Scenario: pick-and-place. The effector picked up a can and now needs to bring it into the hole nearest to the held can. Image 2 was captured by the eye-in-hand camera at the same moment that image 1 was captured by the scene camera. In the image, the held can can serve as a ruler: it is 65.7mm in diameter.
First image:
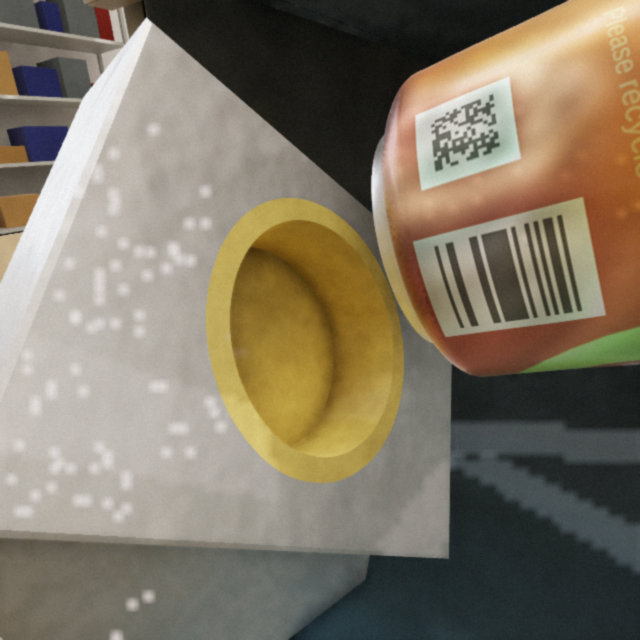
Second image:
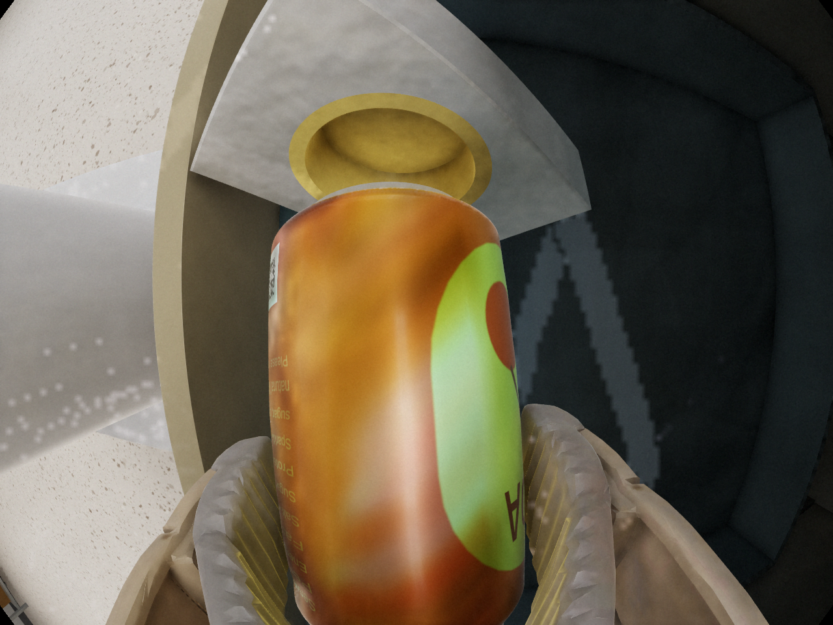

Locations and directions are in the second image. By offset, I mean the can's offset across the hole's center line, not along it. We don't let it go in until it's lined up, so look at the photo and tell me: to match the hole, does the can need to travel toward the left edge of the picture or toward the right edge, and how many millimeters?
Toward the left edge, 0.8 mm
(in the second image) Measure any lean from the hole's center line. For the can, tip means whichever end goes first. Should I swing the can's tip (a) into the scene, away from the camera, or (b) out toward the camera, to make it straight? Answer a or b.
a
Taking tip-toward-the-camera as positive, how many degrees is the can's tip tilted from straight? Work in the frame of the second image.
3 degrees
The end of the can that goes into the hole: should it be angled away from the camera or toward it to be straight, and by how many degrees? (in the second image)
Away from the camera, 3°
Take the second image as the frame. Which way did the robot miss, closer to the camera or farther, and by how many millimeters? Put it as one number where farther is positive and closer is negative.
-17.4 mm
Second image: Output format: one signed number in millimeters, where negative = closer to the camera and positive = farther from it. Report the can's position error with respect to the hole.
-17.4
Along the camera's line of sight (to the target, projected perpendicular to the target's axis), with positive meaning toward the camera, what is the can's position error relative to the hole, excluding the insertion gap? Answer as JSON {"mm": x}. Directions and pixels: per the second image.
{"mm": 17.4}
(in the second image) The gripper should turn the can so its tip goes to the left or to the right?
So the tip goes to the right.
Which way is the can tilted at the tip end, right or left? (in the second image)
Left
